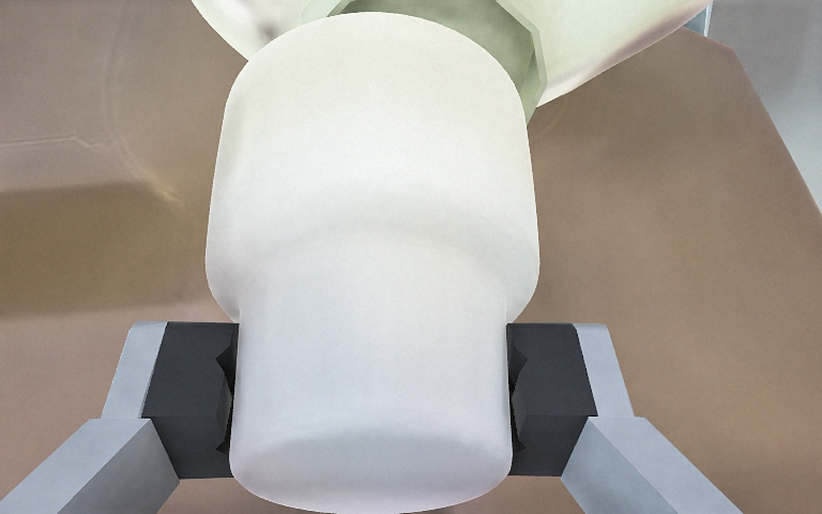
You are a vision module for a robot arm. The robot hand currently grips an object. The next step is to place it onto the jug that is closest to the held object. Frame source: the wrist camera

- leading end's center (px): [376, 137]
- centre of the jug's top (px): [421, 91]
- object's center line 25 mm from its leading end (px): [375, 237]
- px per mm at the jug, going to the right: 4.9
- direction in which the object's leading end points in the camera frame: [-0.02, -0.81, 0.59]
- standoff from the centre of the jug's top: 10 mm
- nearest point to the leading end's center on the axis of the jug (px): [424, 125]
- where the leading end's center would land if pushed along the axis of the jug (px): [375, 102]
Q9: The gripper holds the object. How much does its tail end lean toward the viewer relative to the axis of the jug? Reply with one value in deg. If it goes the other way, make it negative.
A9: 0
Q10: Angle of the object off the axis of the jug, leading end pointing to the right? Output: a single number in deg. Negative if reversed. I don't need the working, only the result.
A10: 2
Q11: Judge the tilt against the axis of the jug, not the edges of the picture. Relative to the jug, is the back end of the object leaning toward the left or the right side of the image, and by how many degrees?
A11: Toward the left side, 2 degrees
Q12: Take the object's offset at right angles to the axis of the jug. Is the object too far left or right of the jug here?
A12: left
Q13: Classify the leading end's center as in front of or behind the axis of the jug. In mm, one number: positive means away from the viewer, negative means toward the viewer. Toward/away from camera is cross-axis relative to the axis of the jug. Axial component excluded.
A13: 2
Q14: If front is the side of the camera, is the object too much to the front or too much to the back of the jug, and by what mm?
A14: Too much to the back, 2 mm.
